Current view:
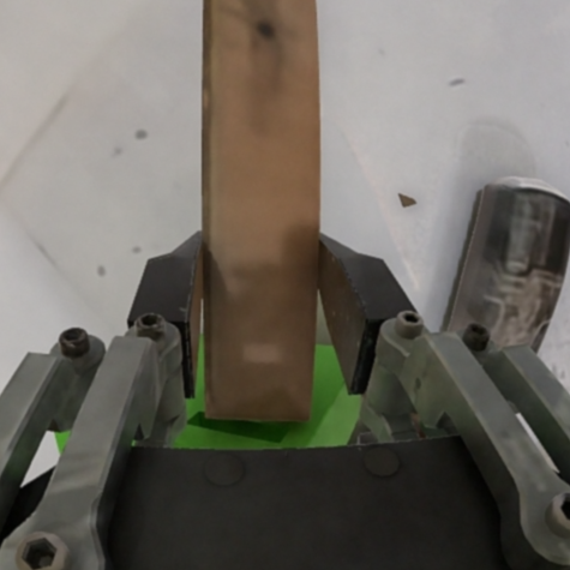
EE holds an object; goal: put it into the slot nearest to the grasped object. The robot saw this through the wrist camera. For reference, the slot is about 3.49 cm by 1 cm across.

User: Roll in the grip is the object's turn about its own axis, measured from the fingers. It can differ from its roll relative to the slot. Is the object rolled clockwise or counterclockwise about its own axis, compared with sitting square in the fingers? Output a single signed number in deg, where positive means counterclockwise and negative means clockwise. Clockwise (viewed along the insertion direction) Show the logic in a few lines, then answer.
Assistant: Across its leading end, its midline runs from (206, 415) to (308, 415)
Square in the fingers, that would run from (206, 416) to (308, 414)
So it's rolled about 2° clockwise
Answer: -2
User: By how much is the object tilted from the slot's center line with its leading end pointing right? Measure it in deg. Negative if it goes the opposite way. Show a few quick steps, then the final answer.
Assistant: Leading end at (257, 416)
50 mm back along its center line: (260, 264)
If it were straight, that would be at (250, 265)
The difference has a component of 10.8 px right
At about 3.38 px/mm, that's 10.8 / 3.38 = 3.2 mm
Its tail end leans asin(3.2 / 50) = 4° that way, so its leading end points left
Answer: -4
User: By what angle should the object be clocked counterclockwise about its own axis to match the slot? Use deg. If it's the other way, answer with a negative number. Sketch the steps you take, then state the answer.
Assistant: Across its leading end, its midline runs from (206, 415) to (308, 415)
Matched to the slot, that would run from (212, 405) to (306, 426)
So it's rolled about 26° counterclockwise
Answer: -26
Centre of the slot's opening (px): (236, 426)
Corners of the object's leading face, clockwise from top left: (207, 409), (306, 409), (310, 421), (205, 422)
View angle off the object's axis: 62°
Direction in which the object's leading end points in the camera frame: [0.00, 0.98, 0.18]
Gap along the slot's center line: 3.7 mm
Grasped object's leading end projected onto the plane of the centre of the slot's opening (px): (257, 425)
